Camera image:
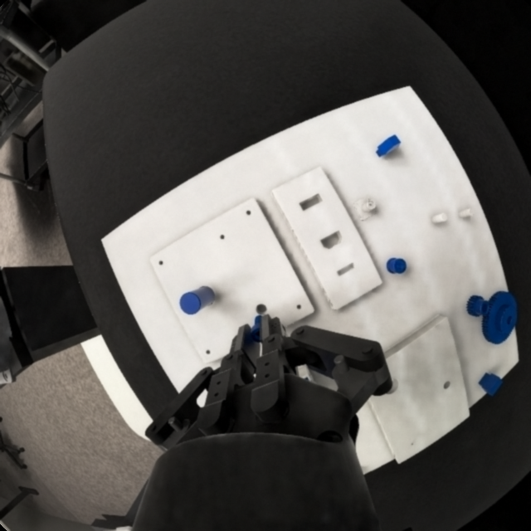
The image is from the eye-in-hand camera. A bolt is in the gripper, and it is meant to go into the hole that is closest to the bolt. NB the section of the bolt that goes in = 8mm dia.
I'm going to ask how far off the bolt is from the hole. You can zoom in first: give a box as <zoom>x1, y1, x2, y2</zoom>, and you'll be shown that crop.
<zoom>200, 260, 300, 360</zoom>
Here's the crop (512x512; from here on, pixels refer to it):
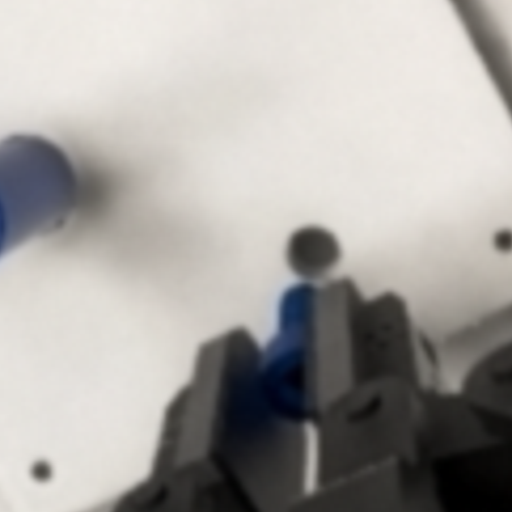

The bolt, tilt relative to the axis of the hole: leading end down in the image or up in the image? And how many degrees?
Up, 12°

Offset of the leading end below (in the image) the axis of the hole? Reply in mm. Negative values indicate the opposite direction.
7.9

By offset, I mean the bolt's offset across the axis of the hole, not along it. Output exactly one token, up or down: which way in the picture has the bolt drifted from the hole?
down

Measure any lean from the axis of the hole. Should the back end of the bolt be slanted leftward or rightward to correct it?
It should be slanted leftward.
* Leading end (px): (304, 304)
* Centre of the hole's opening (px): (313, 253)
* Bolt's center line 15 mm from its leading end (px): (304, 345)
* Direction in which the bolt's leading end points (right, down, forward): [-0.02, -0.23, 0.97]

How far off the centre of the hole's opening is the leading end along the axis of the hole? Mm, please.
Hard to tell from nearly end-on: probably 0 to 10 mm. A look from the side would settle it.
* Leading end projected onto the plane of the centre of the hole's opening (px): (305, 299)
